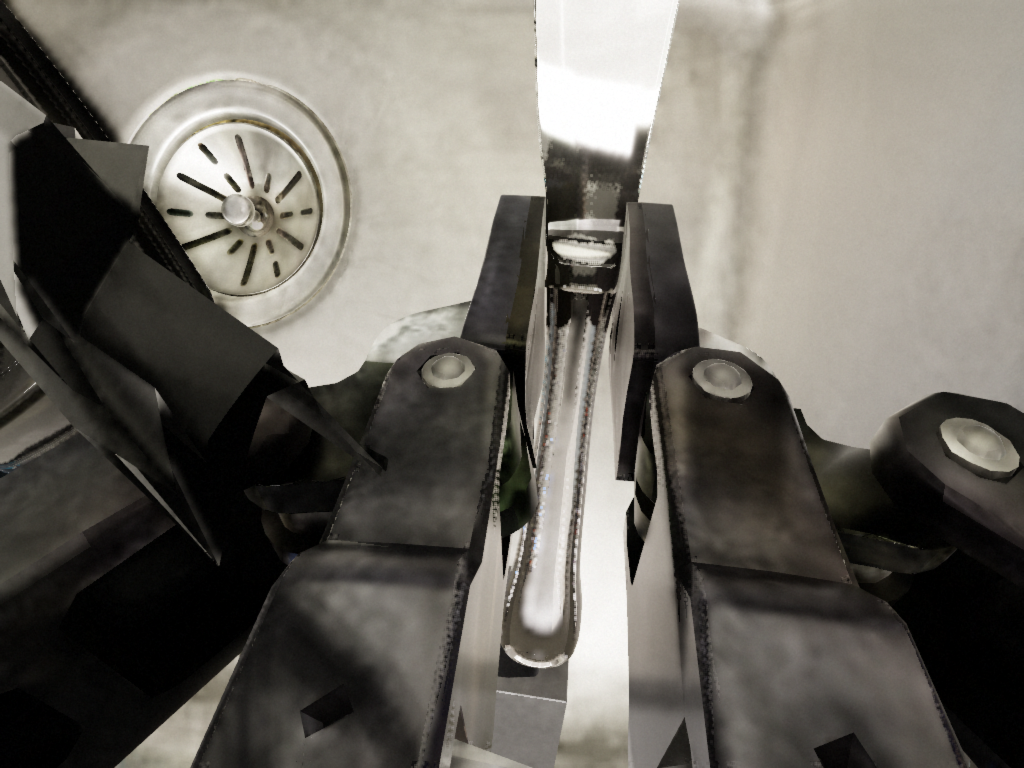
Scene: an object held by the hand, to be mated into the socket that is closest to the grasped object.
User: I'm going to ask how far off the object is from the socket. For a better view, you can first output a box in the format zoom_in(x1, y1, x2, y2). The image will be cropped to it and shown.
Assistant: zoom_in(350, 388, 730, 768)
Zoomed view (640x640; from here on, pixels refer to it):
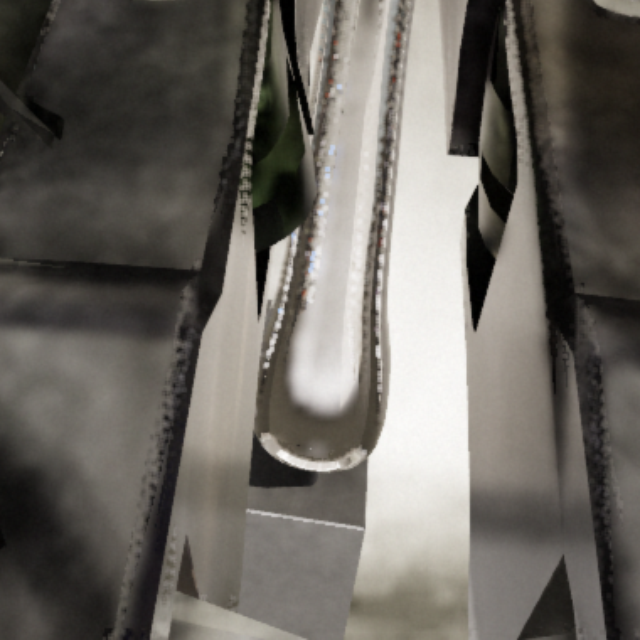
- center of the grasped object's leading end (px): (312, 451)
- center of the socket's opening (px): (256, 451)
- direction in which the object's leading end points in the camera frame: [-0.05, 0.83, 0.55]
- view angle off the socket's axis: 32.2°
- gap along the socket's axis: 20.3 mm
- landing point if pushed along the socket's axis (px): (302, 520)
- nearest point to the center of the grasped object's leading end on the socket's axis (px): (262, 382)
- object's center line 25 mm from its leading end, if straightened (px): (325, 351)
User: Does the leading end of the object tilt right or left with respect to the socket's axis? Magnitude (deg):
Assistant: 0.3° right
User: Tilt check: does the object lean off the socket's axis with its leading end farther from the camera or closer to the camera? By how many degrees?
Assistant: 1.3° farther
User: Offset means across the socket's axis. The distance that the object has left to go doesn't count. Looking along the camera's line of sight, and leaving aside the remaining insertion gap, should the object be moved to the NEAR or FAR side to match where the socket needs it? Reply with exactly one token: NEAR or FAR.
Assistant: FAR
